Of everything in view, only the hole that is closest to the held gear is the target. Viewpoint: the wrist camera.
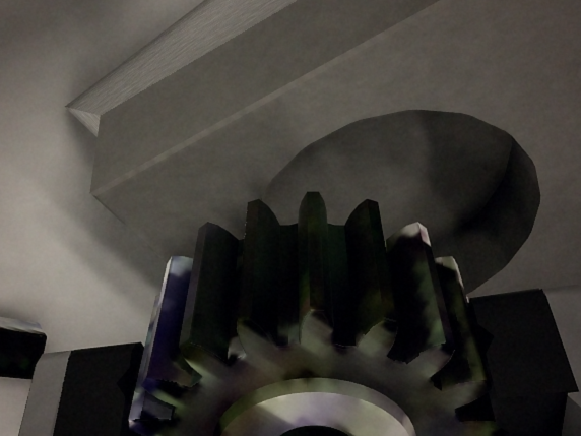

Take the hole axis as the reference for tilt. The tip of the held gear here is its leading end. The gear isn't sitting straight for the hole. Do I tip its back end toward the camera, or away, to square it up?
Away

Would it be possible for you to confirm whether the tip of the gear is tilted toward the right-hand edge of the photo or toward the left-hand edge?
It is tilted toward the right-hand edge.

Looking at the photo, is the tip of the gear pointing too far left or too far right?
It's pointing too far right.

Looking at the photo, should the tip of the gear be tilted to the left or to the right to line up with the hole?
To the left.

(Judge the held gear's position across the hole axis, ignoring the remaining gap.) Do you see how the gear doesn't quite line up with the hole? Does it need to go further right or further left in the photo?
It needs to go further right.

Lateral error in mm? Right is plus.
-18 mm

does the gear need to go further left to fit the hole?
no
